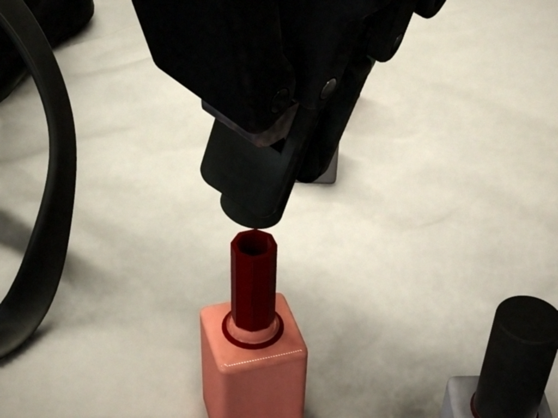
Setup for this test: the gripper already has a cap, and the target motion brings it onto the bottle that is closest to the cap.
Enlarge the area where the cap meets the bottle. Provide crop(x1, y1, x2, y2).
crop(180, 170, 330, 320)
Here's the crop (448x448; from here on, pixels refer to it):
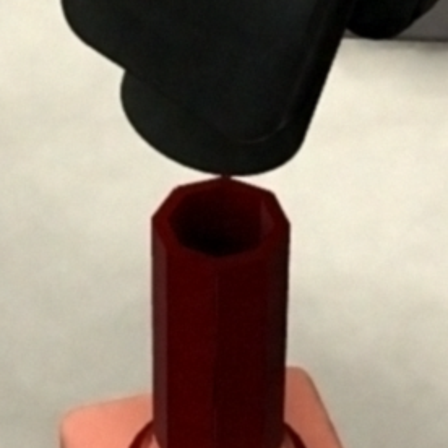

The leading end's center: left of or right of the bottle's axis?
Left

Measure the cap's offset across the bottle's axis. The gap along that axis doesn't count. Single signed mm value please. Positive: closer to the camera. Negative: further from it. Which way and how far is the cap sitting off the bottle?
1

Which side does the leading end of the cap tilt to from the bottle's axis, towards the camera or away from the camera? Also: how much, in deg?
3 degrees away

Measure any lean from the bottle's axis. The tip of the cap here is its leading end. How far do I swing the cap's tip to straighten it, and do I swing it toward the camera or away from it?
3°, toward the camera
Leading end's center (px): [213, 110]
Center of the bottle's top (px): [220, 221]
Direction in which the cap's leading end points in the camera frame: [-0.26, 0.71, 0.66]
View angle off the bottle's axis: 48 degrees
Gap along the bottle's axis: 14 mm
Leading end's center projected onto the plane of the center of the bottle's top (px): [211, 231]
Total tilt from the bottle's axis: 14 degrees
